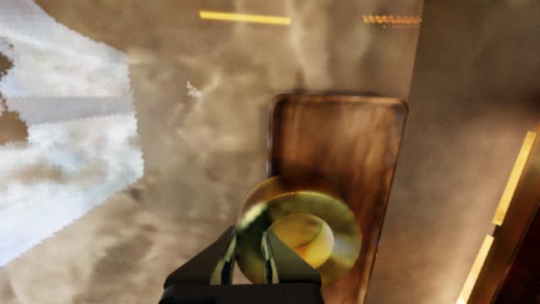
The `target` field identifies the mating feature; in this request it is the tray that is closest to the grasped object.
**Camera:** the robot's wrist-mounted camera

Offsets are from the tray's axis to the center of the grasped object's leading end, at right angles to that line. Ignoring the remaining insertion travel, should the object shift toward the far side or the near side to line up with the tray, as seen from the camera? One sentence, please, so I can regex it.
It should shift toward the far side.
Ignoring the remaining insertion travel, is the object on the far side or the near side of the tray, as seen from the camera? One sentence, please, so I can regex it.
It is on the near side.
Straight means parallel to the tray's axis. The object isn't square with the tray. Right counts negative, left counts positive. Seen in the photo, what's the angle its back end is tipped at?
-3°
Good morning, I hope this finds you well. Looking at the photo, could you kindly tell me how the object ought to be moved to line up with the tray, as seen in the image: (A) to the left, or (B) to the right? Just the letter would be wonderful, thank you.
B
